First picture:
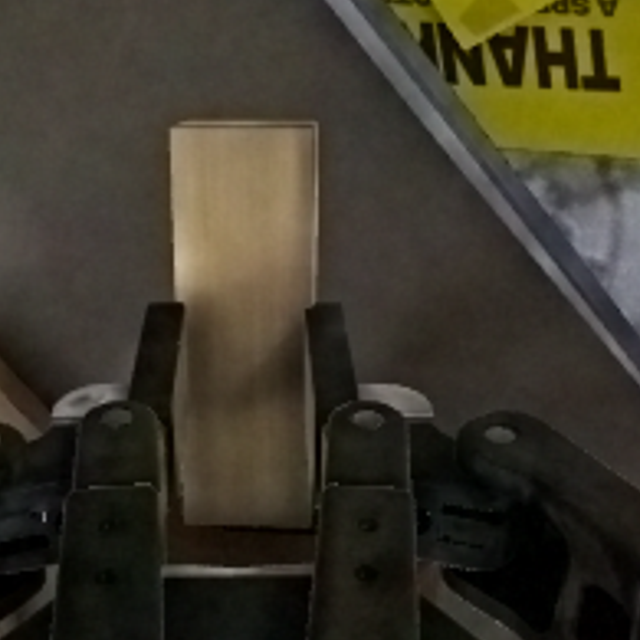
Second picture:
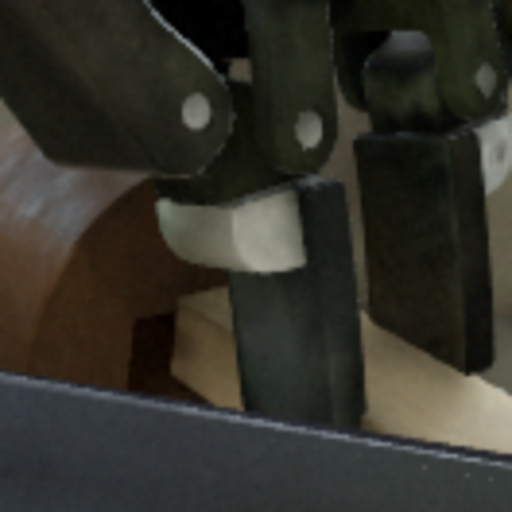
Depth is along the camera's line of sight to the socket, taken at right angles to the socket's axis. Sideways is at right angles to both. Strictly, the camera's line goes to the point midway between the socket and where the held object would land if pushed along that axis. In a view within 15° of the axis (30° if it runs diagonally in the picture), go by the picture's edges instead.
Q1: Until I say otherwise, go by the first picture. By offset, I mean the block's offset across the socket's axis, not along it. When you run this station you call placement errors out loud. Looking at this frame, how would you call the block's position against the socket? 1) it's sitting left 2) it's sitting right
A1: 1
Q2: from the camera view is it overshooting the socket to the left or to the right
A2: to the left
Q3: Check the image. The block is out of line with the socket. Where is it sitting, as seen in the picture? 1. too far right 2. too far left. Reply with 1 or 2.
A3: 2
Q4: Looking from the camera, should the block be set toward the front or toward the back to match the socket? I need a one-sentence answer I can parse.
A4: It should be set toward the back.
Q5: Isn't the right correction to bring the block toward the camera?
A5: No
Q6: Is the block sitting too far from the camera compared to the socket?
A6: No
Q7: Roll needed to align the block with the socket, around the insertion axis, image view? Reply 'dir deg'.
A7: cw 3
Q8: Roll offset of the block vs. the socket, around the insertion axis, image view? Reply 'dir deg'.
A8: ccw 3
